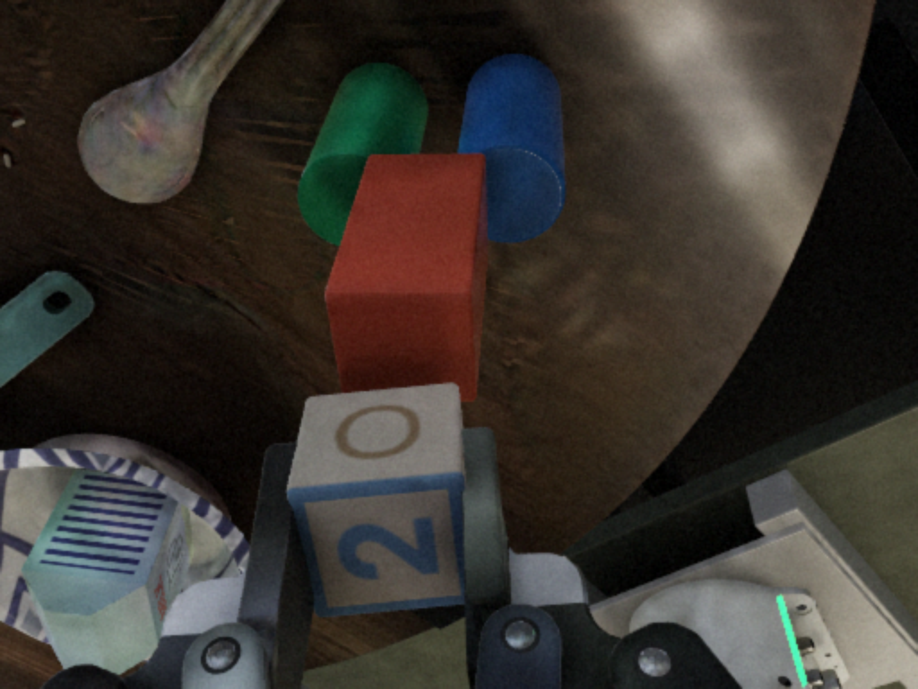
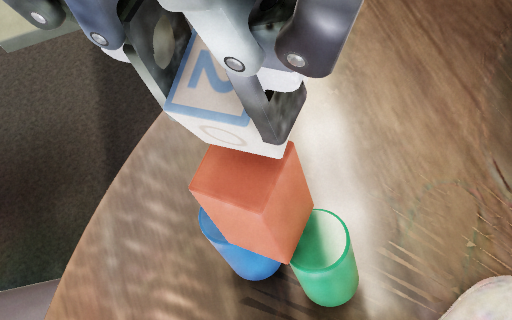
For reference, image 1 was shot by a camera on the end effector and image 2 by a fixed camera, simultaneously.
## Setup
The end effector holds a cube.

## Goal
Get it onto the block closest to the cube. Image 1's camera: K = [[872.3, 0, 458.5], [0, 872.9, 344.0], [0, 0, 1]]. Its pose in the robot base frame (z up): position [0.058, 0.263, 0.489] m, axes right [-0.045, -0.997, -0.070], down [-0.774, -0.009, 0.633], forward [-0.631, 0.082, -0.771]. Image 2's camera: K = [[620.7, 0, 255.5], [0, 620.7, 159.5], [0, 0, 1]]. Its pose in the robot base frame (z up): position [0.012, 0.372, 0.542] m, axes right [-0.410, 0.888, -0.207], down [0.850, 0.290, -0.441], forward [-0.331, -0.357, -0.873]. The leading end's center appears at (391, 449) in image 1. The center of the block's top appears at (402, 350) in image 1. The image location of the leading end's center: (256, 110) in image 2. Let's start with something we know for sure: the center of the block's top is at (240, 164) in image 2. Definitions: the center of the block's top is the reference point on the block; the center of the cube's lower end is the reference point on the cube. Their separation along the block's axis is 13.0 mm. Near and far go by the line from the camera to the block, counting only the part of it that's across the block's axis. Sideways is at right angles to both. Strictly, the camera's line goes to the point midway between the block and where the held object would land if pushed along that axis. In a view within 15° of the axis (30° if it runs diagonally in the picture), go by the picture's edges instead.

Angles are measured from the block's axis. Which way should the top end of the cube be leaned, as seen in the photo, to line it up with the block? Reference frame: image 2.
Right

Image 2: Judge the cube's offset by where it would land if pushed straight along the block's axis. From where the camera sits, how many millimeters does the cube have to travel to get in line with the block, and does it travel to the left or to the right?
13.0 mm, to the left

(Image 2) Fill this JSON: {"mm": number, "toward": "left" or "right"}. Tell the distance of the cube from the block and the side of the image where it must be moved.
{"mm": 13.0, "toward": "left"}

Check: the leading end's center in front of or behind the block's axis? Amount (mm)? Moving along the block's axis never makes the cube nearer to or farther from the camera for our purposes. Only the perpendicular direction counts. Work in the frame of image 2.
Behind, 9.3 mm

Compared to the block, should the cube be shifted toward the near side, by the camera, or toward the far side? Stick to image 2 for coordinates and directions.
Toward the near side, 9.3 mm.

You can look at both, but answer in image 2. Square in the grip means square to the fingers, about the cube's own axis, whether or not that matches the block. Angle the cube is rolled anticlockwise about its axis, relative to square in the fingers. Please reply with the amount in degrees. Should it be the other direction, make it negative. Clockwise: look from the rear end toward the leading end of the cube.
+1

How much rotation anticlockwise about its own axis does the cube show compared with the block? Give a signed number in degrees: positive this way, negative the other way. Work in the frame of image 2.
+3

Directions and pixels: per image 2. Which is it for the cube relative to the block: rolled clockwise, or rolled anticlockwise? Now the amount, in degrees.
Anticlockwise, 3 deg
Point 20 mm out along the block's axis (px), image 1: (390, 418)
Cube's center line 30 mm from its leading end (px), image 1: (386, 549)
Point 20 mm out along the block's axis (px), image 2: (226, 137)
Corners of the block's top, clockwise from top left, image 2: (221, 118), (295, 140), (260, 215), (185, 188)
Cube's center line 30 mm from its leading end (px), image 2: (219, 72)
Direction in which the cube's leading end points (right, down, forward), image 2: [0.38, 0.31, 0.87]
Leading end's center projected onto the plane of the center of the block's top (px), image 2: (264, 128)
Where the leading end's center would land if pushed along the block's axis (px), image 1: (399, 406)
